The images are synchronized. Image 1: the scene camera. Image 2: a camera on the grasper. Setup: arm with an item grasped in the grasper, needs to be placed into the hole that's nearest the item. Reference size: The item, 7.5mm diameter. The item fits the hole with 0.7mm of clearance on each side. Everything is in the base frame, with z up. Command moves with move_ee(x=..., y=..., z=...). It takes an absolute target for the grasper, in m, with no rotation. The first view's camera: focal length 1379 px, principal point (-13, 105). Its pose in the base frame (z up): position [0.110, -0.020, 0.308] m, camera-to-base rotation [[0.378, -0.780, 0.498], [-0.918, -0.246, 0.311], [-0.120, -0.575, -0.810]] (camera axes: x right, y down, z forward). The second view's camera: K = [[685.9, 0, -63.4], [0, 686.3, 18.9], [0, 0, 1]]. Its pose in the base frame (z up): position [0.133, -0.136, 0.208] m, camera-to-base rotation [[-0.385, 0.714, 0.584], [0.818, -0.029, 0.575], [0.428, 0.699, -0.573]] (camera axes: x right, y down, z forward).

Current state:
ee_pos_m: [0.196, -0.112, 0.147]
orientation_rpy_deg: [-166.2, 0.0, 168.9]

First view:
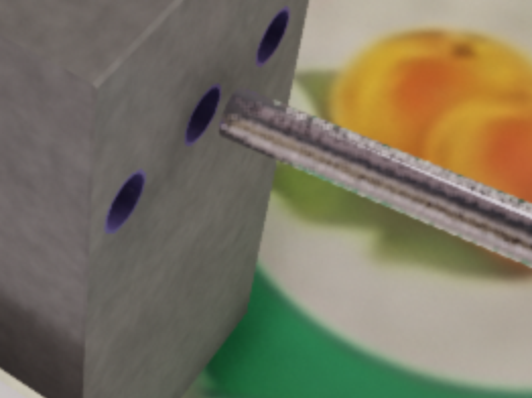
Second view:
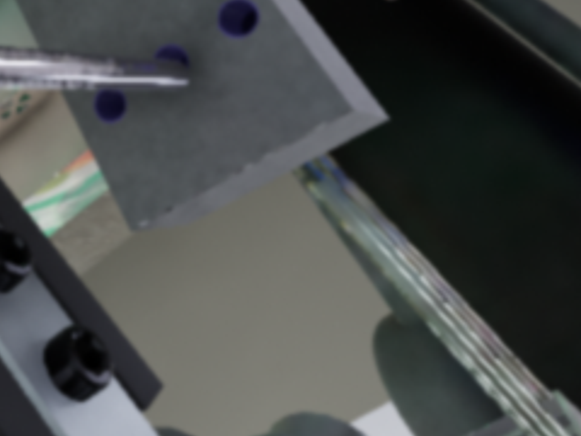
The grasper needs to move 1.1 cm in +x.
move_ee(x=0.207, y=-0.112, z=0.147)
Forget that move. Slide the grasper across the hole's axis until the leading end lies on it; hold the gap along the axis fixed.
move_ee(x=0.196, y=-0.112, z=0.142)
